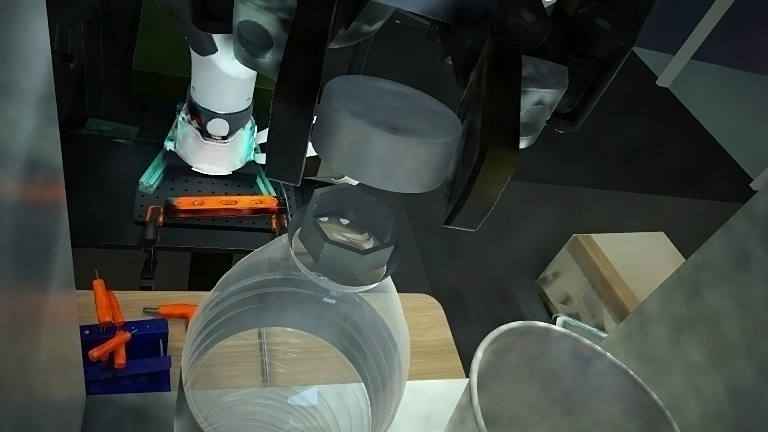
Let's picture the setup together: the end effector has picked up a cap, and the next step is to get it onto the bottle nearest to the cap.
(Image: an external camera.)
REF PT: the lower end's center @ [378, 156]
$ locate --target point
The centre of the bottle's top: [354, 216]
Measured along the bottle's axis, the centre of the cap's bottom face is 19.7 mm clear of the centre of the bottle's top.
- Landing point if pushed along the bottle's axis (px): [352, 222]
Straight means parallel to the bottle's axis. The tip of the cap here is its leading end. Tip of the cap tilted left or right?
Right
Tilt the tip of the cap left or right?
Left
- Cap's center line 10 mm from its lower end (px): [393, 110]
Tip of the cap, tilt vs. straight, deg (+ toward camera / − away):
11°
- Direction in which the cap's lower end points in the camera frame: [-0.29, 0.81, 0.51]
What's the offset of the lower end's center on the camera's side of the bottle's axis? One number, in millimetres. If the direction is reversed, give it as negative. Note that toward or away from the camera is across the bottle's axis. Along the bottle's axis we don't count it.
2.0
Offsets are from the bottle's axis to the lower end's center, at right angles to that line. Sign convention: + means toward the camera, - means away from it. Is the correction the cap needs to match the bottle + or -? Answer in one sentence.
The correction is -.
